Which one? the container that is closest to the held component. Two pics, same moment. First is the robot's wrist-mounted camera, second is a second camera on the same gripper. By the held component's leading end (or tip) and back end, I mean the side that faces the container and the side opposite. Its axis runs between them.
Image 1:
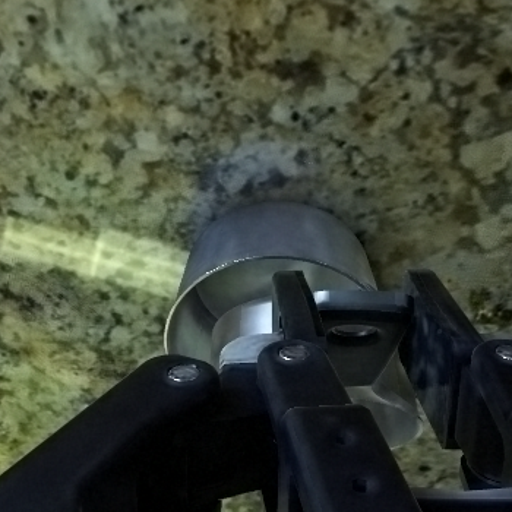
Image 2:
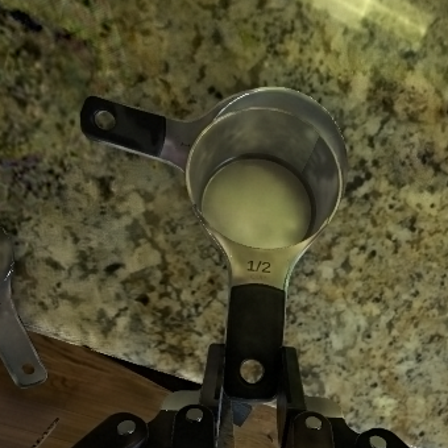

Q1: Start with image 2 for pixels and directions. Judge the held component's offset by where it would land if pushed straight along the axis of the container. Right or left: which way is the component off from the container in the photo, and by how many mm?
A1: Left, 10.6 mm

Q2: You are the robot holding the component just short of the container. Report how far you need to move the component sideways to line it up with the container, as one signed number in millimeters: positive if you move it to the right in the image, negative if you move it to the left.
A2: +10.6 mm

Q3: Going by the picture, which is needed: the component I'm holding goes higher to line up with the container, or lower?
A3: higher

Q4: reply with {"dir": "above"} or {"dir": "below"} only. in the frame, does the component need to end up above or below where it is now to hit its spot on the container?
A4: {"dir": "above"}

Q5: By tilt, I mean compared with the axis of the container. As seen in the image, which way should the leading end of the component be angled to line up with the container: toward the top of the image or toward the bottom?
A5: top

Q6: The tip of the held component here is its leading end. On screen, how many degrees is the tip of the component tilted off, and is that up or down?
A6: 25°, down

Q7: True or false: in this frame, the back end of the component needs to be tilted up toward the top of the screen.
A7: False
